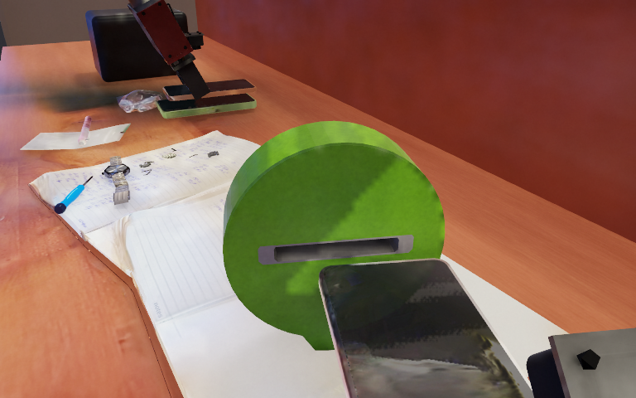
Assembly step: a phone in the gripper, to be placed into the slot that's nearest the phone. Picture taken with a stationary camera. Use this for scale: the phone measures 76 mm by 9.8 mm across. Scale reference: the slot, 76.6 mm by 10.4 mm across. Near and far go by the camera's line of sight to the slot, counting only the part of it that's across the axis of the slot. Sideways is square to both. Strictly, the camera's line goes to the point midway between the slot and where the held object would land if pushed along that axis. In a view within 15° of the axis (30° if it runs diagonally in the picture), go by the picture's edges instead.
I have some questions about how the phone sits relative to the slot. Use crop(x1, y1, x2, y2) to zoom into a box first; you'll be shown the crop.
crop(290, 78, 610, 398)
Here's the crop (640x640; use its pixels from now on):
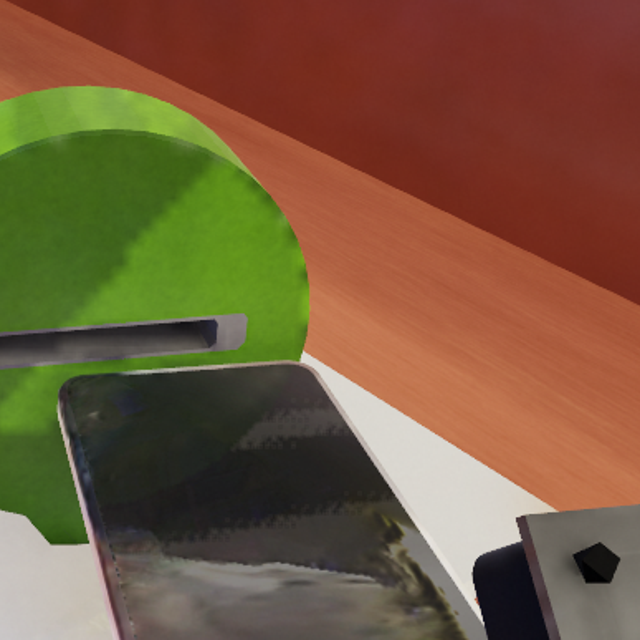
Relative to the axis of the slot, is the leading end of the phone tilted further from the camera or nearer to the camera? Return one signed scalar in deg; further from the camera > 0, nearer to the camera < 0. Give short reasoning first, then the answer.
If it were straight, the phone would be seen about 37° from end-on
It's seen about 37° from end-on
Its back end leans 37 - 37 = 0°
Answer: 0
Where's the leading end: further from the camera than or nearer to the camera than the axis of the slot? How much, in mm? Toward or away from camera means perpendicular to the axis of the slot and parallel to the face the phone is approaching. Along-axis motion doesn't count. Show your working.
Leading end at (183, 378), slot at (95, 343)
Gap along the axis ≈ 20.2 mm
Pushed straight in, it lands at (165, 342)
Its miss has a component of 26.3 px further from the camera
Scale that way ≈ 2.73 px/mm
Offset = 26.3 / 2.73 = 9.6 mm
Answer: 9.6 mm further
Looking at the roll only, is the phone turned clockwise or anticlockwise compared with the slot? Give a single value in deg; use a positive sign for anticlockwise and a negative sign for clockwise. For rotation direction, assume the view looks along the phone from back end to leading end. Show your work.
Across its leading end, its midline runs from (67, 387) to (295, 370)
Matched to the slot, that would run from (67, 388) to (295, 369)
So it's rolled about 1° clockwise
Answer: -1
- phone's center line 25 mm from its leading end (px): (207, 430)
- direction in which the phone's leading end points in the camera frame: [-0.14, -0.43, 0.89]
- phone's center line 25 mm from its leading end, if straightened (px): (208, 431)
